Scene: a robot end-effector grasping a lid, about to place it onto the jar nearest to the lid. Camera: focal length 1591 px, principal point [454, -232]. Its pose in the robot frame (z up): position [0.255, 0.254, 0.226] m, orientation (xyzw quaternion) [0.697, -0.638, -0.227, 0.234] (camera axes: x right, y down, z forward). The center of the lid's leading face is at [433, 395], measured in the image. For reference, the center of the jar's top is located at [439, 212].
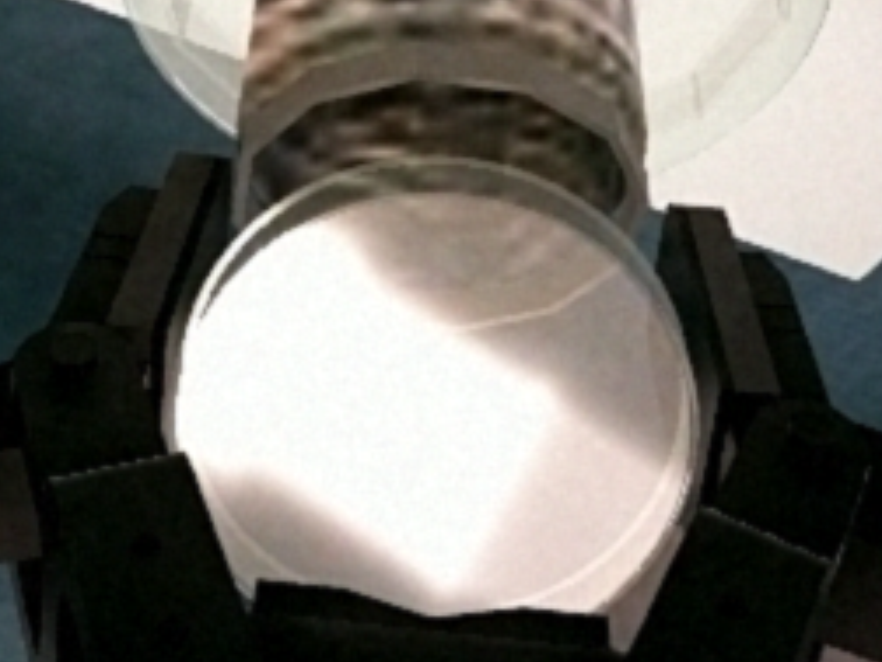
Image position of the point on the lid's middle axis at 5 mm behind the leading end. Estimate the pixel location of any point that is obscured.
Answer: [433, 421]
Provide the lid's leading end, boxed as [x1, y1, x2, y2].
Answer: [180, 156, 689, 619]
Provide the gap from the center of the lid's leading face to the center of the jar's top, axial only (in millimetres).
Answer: 23.1
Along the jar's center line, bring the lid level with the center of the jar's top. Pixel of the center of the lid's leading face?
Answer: [439, 225]
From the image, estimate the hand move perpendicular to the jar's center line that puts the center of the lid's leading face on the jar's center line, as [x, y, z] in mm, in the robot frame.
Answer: [2.7, 0.2, 0.0]
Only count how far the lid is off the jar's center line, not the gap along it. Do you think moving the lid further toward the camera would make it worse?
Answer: No
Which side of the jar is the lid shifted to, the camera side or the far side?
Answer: The far side, 2.7 mm.
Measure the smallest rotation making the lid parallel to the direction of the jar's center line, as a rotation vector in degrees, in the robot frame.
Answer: [2, -27, 0]
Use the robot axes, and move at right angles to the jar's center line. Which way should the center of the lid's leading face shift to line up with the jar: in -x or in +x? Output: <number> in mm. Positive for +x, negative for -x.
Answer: 2.7
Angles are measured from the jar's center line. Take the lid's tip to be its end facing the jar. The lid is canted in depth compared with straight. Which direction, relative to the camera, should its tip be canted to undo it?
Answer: Toward the camera
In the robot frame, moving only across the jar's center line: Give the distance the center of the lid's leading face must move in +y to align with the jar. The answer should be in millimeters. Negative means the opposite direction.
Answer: 0.2
